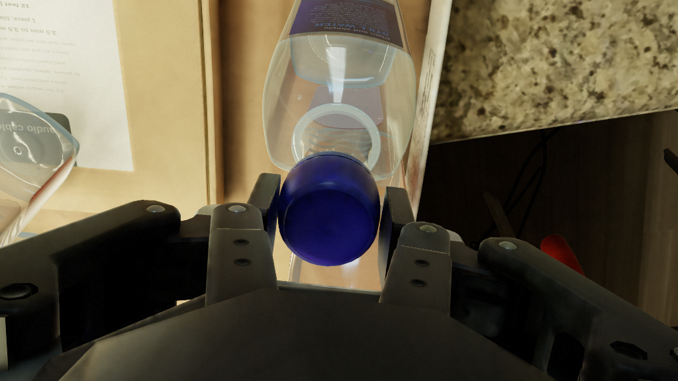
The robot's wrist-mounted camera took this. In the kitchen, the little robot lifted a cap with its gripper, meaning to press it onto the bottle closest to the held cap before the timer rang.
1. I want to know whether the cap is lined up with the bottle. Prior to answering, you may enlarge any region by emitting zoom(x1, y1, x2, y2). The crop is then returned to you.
zoom(220, 120, 390, 290)
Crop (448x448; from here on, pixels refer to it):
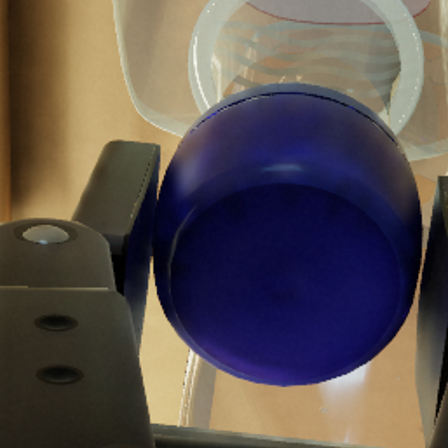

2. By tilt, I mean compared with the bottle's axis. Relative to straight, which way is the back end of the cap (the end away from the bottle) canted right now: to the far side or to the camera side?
Camera side

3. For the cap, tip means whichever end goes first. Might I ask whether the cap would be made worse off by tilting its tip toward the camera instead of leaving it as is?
No

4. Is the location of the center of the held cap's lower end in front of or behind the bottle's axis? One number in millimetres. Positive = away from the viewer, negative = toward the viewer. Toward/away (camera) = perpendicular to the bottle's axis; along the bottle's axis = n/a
0.6
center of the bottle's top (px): (301, 131)
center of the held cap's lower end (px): (290, 191)
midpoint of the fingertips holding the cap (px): (285, 238)
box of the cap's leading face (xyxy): [168, 78, 413, 296]
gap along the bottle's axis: 14.6 mm
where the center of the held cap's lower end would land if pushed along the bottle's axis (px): (295, 134)
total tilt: 2.9°
